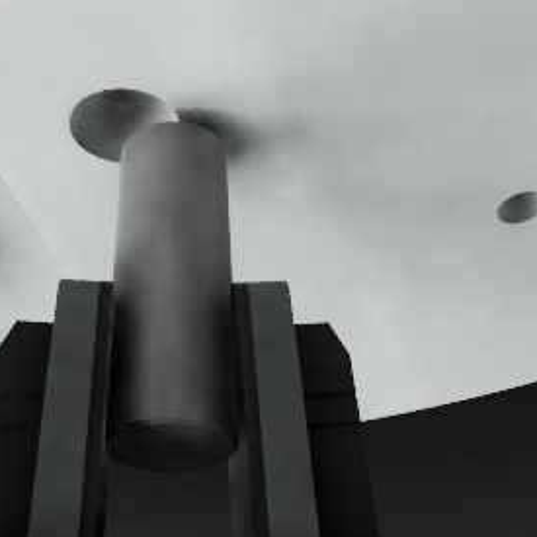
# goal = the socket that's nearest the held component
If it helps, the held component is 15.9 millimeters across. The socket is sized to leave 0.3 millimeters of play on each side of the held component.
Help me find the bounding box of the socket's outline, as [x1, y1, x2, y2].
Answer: [69, 89, 179, 163]
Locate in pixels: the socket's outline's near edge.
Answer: [125, 89]
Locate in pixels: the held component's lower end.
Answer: [173, 155]
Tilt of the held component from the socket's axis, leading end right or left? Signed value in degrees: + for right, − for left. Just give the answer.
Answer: -1.2
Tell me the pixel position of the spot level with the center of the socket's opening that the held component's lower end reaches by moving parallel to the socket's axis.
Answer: [174, 137]
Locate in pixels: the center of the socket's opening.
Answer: [124, 127]
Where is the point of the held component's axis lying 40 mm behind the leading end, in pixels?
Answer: [170, 384]
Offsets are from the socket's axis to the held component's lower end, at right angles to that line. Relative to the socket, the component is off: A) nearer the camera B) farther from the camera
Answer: B
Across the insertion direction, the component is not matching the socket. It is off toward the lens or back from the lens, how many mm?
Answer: Back from the lens, 1.5 mm.
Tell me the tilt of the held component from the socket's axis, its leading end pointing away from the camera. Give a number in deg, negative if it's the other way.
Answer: 1.0
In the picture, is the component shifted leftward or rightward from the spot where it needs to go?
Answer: It's shifted rightward.
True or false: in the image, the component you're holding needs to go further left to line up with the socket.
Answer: True
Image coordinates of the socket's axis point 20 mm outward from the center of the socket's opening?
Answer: [114, 230]
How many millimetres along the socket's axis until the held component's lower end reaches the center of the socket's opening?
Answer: 3.7 mm
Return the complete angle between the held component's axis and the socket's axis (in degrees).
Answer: 1.6°
